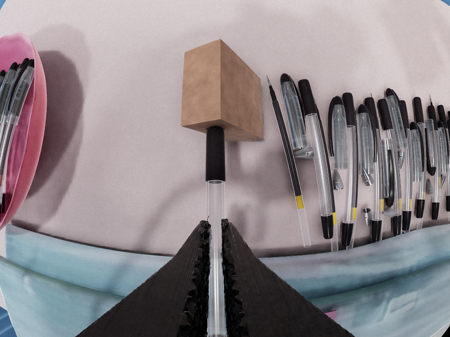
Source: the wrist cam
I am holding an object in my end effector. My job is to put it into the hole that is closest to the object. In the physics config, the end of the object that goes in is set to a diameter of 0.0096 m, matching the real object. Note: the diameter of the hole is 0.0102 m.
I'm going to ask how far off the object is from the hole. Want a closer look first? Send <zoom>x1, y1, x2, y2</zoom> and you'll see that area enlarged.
<zoom>170, 110, 270, 210</zoom>
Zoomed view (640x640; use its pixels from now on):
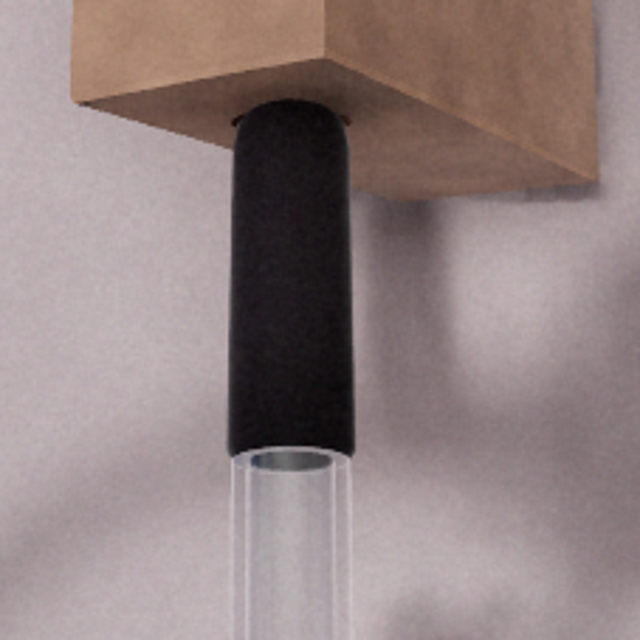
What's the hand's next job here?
Swing the object's back end 14.3 deg further from the camera, pivoting on its leading end. Shift the object 4.9 mm further from the camera. Then push it straight in.
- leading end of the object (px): [291, 121]
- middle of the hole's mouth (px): [291, 122]
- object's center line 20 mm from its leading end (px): [290, 351]
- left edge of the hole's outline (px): [230, 123]
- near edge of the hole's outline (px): [291, 108]
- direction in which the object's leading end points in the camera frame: [-0.01, -0.95, 0.30]
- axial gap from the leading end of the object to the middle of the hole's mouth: 1.1 mm
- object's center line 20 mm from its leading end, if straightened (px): [292, 363]
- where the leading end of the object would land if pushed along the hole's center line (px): [291, 108]
